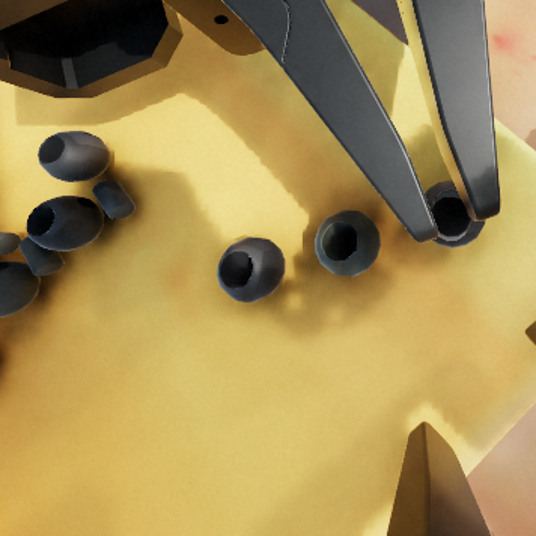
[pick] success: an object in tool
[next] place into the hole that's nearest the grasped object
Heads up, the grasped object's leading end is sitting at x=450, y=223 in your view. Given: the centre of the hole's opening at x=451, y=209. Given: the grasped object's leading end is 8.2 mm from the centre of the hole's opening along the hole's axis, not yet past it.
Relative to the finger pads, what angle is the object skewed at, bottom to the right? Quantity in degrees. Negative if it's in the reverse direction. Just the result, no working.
0
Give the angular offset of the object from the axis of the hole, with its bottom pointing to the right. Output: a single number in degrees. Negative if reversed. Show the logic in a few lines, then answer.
Bottom at x=450, y=223
10 mm back along its center line: x=450, y=217
If it were straight, that would be at x=450, y=218
The difference has a component of 0.4 px to the right
At about 5.28 px/mm, that's 0.4 / 5.28 = 0.1 mm
Its rear end leans asin(0.1 / 10) = 1° that way, so its bottom points to the left
Answer: -1
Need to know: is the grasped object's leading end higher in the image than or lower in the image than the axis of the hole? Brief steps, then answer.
Bottom at x=450, y=223, hole at x=451, y=209
Gap along the axis ≈ 8.2 mm
Pushed straight in, it lands at x=450, y=226
Its miss has a component of 16.9 px toward the bottom of the picture
Scale that way ≈ 4.09 px/mm
Offset = 16.9 / 4.09 = 4.1 mm
Answer: lower
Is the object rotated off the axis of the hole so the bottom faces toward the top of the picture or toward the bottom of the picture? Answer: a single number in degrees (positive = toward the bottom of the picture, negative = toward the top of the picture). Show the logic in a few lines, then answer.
Bottom at x=450, y=223
10 mm back along its center line: x=450, y=217
If it were straight, that would be at x=450, y=218
The difference has a component of 0.7 px toward the top of the picture
At about 5.24 px/mm, that's 0.7 / 5.24 = 0.1 mm
Its rear end leans asin(0.1 / 10) = 1° that way, so its bottom points toward the bottom of the picture
Answer: +1
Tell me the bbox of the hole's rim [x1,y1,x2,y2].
[432, 191, 470, 228]
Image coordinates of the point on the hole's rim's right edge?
x=470, y=209
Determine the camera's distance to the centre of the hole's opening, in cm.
8.4 cm
